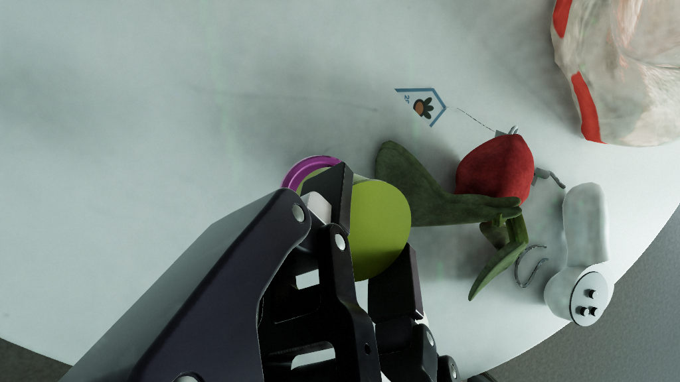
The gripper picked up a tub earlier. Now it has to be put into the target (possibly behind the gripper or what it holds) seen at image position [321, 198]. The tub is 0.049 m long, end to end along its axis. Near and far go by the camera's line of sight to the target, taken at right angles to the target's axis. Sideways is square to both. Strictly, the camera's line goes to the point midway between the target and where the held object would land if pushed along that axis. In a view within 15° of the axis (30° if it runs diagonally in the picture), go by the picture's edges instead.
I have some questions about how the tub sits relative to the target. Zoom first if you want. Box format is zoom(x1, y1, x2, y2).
zoom(230, 130, 370, 270)
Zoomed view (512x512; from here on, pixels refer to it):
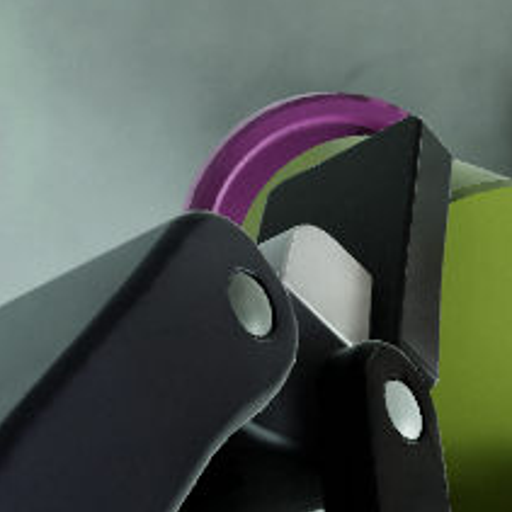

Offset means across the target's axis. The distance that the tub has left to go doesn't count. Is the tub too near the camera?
Yes

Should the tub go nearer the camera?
No

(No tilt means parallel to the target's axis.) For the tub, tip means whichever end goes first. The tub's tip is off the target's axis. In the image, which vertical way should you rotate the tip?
Down

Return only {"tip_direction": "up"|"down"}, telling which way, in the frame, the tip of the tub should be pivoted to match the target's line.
{"tip_direction": "down"}

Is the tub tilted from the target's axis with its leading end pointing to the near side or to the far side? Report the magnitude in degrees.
Near side, 6.3°

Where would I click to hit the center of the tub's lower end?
(348, 252)

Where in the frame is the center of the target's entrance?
(336, 249)

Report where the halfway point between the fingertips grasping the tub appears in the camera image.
(480, 307)

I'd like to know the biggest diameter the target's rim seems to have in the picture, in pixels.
264 px

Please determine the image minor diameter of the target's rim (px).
240 px

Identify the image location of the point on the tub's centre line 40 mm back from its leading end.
(469, 356)

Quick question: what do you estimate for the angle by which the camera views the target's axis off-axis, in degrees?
22.1°

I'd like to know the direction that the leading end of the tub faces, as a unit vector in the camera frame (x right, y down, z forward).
[-0.41, -0.30, 0.86]

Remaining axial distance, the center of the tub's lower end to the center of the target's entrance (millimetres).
12 mm

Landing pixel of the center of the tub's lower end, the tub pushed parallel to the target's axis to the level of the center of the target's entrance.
(322, 238)

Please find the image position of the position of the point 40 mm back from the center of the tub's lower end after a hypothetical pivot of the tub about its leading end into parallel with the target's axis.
(460, 310)
